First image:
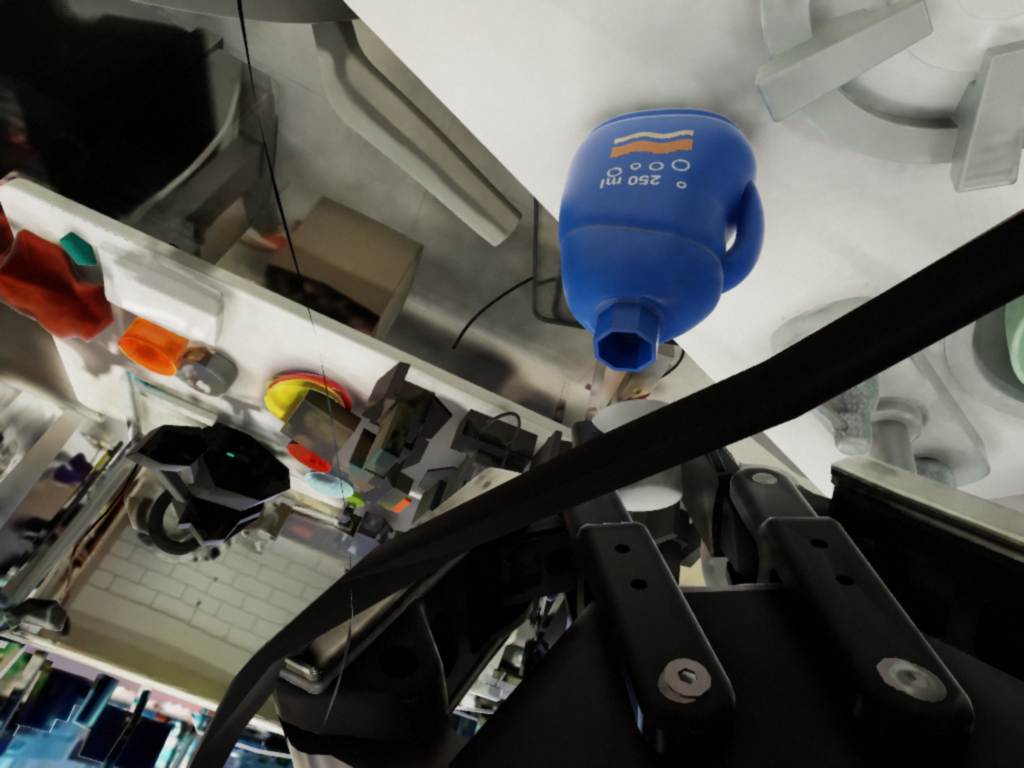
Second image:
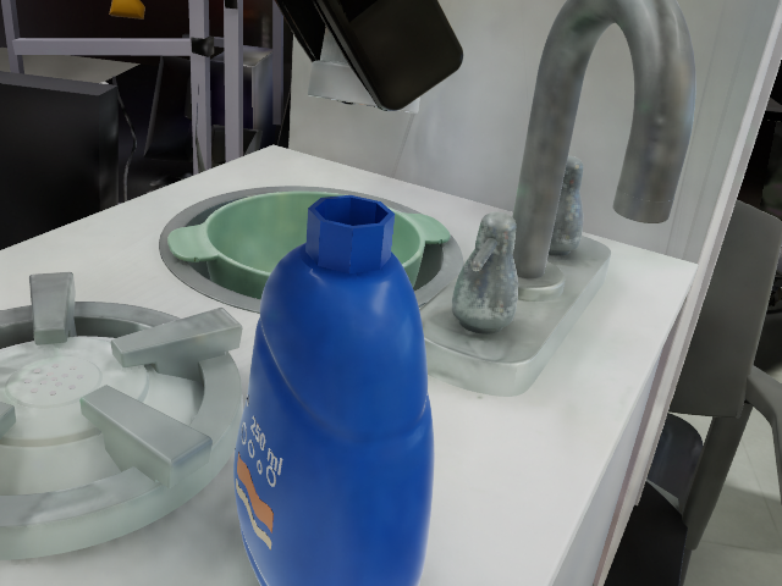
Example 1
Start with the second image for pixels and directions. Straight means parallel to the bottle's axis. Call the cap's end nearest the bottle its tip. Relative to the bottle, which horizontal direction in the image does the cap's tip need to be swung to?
Right

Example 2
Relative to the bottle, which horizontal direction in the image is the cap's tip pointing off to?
Left

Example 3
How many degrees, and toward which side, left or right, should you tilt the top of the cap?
4 degrees, left

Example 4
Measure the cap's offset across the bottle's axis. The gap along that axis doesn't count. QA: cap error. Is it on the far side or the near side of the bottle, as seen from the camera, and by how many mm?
Far side, 6.8 mm

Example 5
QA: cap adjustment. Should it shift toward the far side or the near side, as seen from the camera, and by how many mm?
Near side, 6.8 mm

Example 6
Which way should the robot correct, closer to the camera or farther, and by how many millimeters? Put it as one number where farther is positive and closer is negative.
-6.8 mm

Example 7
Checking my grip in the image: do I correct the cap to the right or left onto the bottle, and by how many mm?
Left, 0.6 mm

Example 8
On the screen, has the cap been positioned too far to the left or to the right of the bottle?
It has been positioned too far to the right.

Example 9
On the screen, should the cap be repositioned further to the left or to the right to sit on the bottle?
It should be repositioned further to the left.

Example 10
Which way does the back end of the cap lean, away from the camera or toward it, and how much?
Away from the camera, 16 degrees.

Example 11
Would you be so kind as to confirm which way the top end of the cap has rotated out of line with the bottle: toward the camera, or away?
Away
